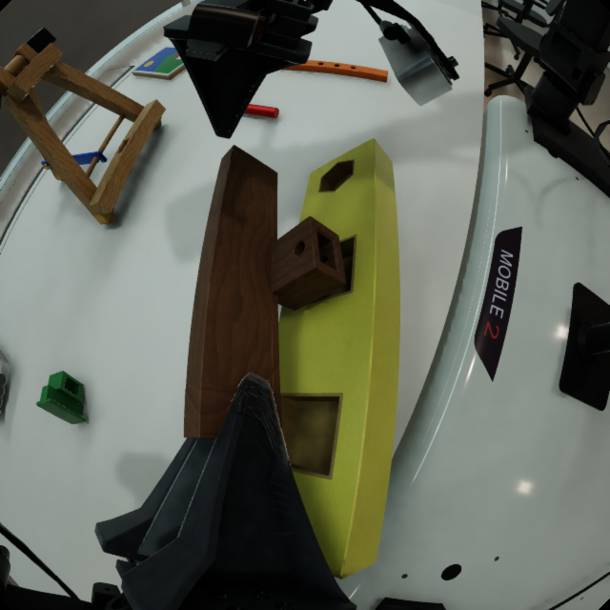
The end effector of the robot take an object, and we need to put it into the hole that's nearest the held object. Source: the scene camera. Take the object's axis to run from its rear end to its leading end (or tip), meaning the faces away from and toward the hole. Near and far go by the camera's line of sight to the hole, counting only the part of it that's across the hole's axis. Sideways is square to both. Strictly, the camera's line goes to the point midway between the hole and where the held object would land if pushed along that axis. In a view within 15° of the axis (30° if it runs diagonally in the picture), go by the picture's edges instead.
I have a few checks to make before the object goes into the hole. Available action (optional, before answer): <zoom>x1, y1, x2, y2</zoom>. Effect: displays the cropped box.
<zoom>170, 140, 390, 360</zoom>
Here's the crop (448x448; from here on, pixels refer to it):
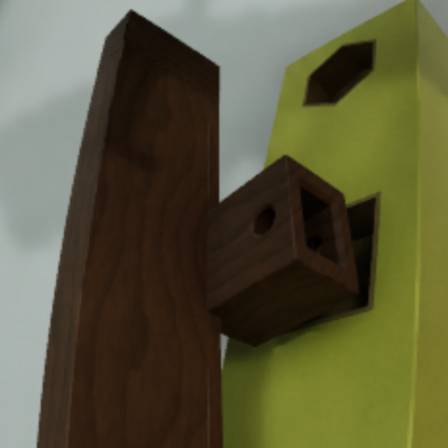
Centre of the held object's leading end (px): (299, 271)
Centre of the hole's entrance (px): (313, 268)
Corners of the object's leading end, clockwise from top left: (251, 252), (344, 193), (360, 294), (255, 348)
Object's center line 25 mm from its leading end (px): (219, 229)
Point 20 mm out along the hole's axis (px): (258, 225)
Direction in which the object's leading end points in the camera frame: [0.70, 0.29, 0.65]
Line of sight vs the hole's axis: 52 degrees
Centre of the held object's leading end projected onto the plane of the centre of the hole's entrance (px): (314, 282)

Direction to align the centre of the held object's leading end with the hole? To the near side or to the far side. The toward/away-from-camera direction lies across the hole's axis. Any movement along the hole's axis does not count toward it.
Far side

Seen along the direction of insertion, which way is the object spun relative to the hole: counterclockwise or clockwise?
It's spun counterclockwise.

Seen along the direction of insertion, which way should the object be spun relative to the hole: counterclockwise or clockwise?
It should be spun clockwise.

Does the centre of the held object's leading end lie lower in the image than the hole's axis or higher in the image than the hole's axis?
Lower

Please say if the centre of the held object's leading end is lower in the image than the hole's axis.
Yes

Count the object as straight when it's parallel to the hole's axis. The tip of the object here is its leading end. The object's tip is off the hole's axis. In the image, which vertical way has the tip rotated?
Up

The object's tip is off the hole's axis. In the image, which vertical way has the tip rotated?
Up
